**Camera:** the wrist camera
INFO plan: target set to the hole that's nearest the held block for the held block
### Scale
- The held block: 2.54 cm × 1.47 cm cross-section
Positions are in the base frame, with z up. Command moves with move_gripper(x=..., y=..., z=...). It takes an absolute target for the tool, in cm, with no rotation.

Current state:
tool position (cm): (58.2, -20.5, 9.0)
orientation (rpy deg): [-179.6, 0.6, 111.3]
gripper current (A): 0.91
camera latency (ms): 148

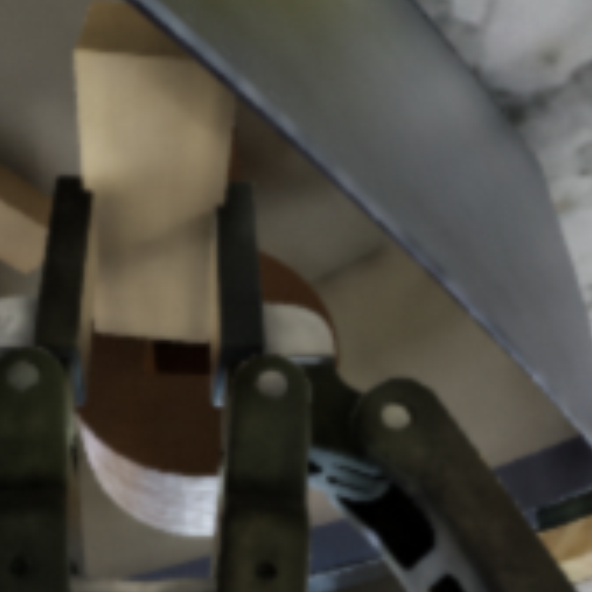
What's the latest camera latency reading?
148 ms
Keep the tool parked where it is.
move_gripper(x=58.2, y=-20.5, z=9.0)
